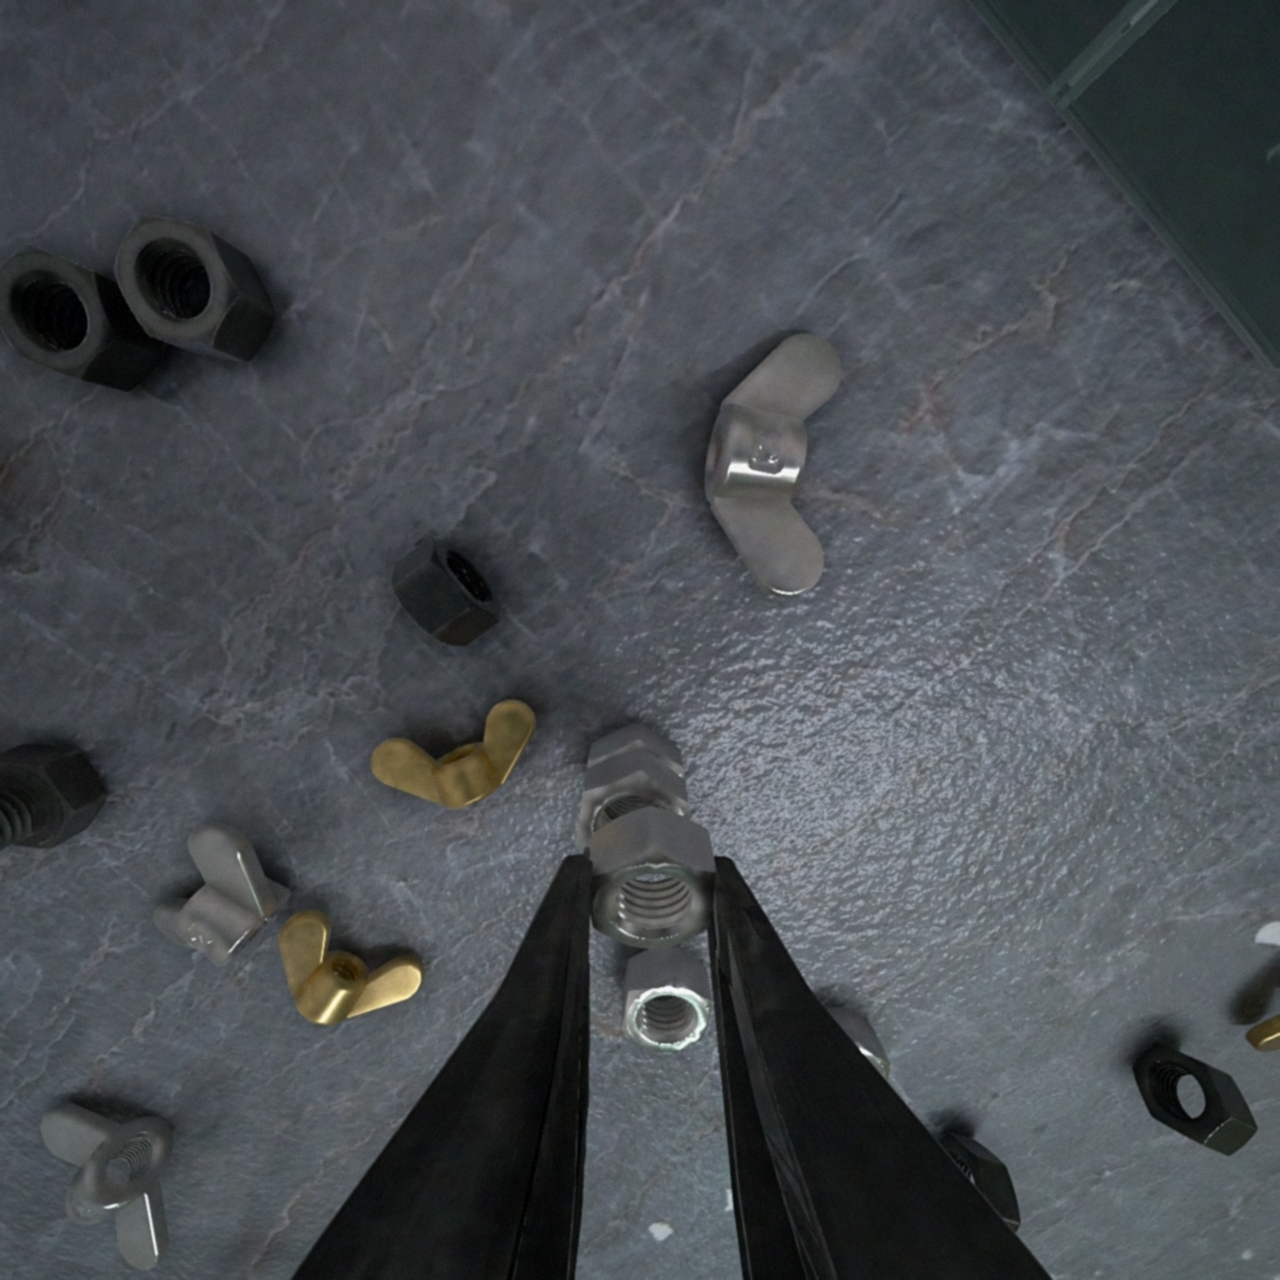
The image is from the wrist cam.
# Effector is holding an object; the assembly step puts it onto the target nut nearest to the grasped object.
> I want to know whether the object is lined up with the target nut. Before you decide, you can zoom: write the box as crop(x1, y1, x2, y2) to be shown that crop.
crop(510, 710, 740, 940)
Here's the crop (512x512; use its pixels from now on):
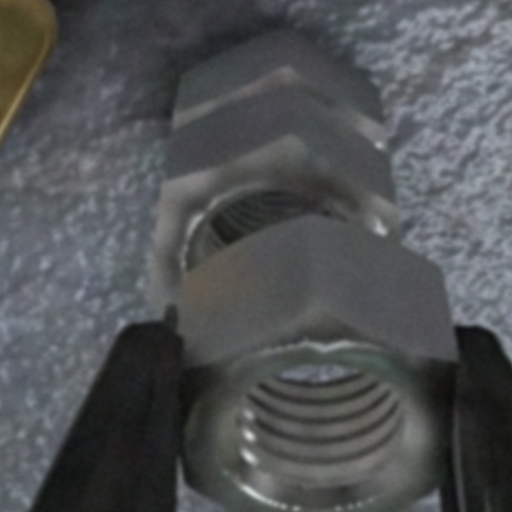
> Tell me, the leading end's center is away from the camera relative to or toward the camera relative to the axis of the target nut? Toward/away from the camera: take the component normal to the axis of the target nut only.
away
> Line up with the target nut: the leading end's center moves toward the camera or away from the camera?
toward
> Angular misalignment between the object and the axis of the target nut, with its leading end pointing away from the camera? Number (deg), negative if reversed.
-10
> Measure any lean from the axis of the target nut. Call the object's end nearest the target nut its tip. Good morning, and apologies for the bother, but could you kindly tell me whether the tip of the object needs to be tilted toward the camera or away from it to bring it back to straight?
Away
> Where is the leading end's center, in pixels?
(313, 315)
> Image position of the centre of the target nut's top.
(271, 264)
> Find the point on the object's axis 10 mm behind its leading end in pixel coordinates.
(317, 409)
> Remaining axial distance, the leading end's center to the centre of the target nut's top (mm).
5 mm
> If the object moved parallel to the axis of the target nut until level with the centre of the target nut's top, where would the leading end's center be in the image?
(312, 280)
